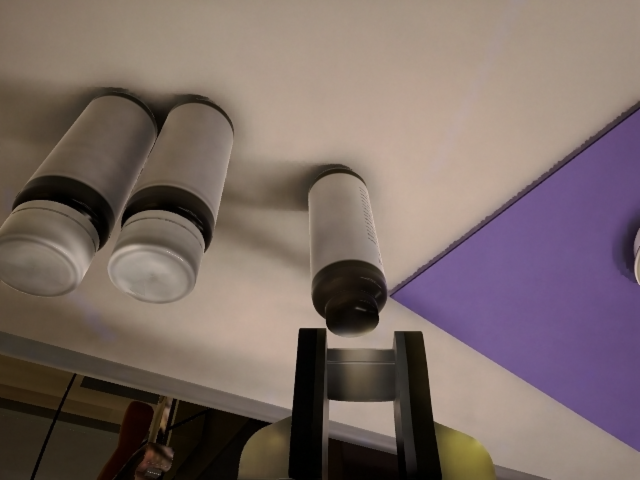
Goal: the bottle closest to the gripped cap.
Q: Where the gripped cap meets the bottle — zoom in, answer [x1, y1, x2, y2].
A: [280, 290, 420, 430]
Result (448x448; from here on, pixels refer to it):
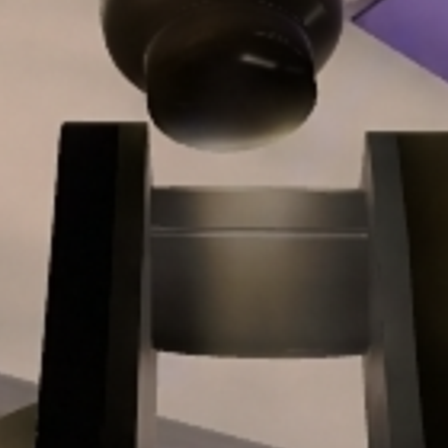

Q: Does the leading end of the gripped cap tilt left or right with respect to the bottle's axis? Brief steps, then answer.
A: Leading end at (260, 188)
10 mm back along its center line: (261, 306)
If it were straight, that would be at (272, 287)
The difference has a component of 13.1 px left
At about 11.71 px/mm, that's 13.1 / 11.71 = 1.1 mm
Its back end leans asin(1.1 / 10) = 6° that way, so its leading end points right
Answer: Right

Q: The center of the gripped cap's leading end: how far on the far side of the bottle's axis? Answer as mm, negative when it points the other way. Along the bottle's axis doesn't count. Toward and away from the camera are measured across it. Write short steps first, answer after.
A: Leading end at (260, 188), bottle at (232, 99)
Gap along the axis ≈ 9.8 mm
Pushed straight on, it lands at (249, 102)
Its miss has a component of 4.8 px away from the camera
Scale that way ≈ 6.81 px/mm
Offset = 4.8 / 6.81 = 0.7 mm
Answer: 0.7

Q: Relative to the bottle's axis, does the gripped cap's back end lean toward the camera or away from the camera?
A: Away

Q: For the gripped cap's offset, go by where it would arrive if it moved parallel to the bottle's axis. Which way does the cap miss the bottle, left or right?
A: right

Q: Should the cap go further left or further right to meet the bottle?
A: left
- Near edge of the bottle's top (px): (224, 42)
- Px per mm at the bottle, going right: 10.7
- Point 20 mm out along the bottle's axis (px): (253, 287)
